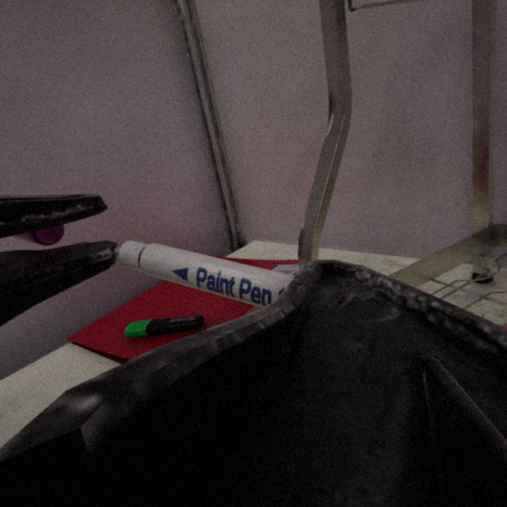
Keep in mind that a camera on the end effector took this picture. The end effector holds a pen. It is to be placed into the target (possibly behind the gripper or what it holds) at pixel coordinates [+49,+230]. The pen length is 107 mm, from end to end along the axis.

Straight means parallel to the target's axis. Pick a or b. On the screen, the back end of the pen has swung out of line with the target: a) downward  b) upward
a
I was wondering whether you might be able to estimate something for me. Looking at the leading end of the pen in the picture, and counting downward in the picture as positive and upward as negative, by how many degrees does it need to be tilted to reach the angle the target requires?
+2°
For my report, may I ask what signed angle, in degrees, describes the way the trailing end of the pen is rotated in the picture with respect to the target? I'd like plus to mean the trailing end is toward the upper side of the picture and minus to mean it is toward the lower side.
-2°
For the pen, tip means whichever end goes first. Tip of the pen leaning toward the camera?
Yes
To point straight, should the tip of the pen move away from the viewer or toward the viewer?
away
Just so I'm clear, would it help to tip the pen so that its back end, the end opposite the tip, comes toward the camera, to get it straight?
Yes
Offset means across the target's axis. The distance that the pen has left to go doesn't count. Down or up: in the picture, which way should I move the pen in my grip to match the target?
up
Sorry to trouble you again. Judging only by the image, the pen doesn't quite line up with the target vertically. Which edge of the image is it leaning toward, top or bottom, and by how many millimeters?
Bottom, 2.0 mm
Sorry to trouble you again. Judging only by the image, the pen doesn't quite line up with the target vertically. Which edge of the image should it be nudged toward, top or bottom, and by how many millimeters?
Top, 2.0 mm
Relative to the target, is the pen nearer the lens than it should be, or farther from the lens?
Farther
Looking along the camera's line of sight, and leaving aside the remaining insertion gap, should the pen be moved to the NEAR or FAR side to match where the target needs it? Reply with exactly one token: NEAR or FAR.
NEAR
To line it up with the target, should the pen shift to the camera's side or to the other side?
the camera's side
